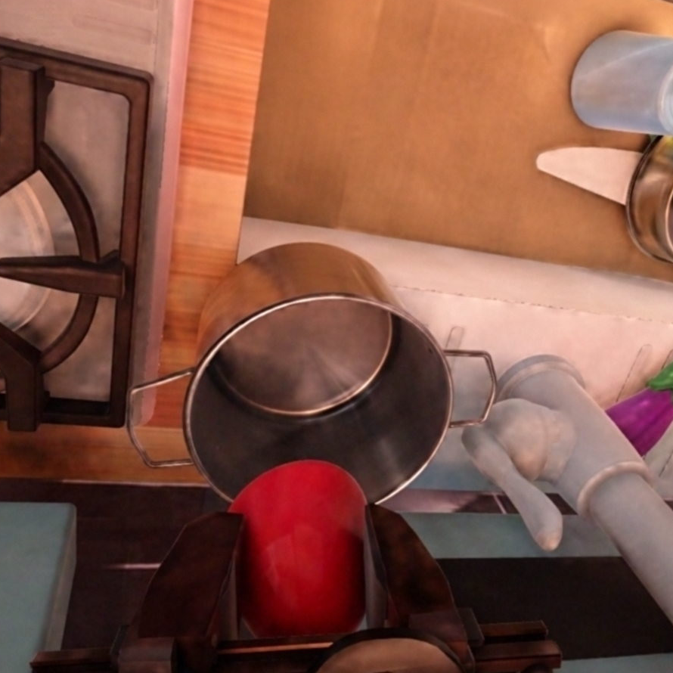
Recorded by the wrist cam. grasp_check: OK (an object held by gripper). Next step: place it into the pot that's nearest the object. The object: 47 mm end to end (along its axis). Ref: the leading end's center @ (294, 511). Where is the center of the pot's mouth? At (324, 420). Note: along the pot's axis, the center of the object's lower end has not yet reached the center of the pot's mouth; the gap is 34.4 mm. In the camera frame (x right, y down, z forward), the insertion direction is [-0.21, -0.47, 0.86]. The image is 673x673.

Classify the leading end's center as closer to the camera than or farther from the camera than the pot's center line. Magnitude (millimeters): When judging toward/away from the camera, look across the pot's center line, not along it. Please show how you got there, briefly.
Leading end at (294, 511), pot at (324, 420)
Gap along the axis ≈ 34.4 mm
Pushed straight in, it lands at (283, 440)
Its miss has a component of 10.7 px farther from the camera
Scale that way ≈ 2.35 px/mm
Offset = 10.7 / 2.35 = 4.6 mm
Answer: Farther, 4.6 mm
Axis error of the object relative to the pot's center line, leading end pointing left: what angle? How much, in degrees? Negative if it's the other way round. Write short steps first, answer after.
Leading end at (294, 511)
30 mm back along its center line: (306, 598)
If it were straight, that would be at (307, 597)
The difference has a component of 1.4 px left
At about 4.08 px/mm, that's 1.4 / 4.08 = 0.3 mm
Its rear end leans asin(0.3 / 30) = 1° that way, so its leading end points right
Answer: -1
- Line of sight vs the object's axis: 45°
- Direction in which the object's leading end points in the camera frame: [-0.20, -0.48, 0.85]
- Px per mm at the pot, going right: 2.9
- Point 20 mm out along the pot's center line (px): (334, 456)
